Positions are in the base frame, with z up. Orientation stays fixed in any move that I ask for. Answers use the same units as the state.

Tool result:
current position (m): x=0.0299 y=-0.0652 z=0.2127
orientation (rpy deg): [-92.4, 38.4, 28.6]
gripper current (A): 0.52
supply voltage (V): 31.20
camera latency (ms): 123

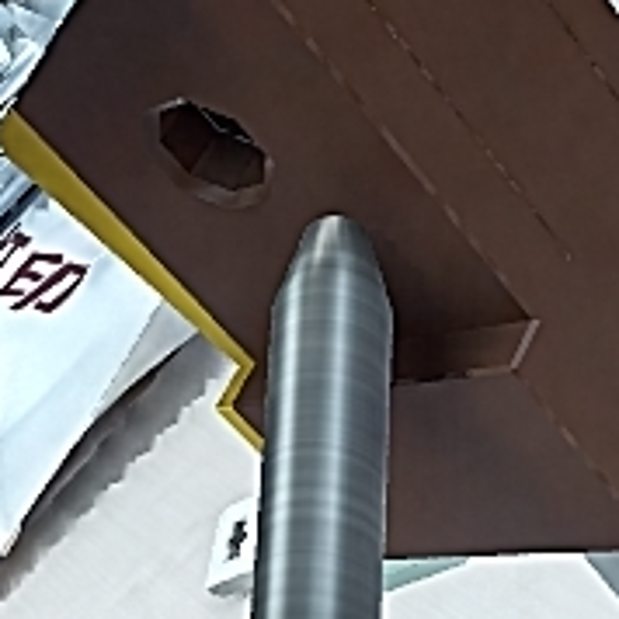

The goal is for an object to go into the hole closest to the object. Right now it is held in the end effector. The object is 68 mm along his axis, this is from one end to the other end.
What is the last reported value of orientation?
[-92.4, 38.4, 28.6]
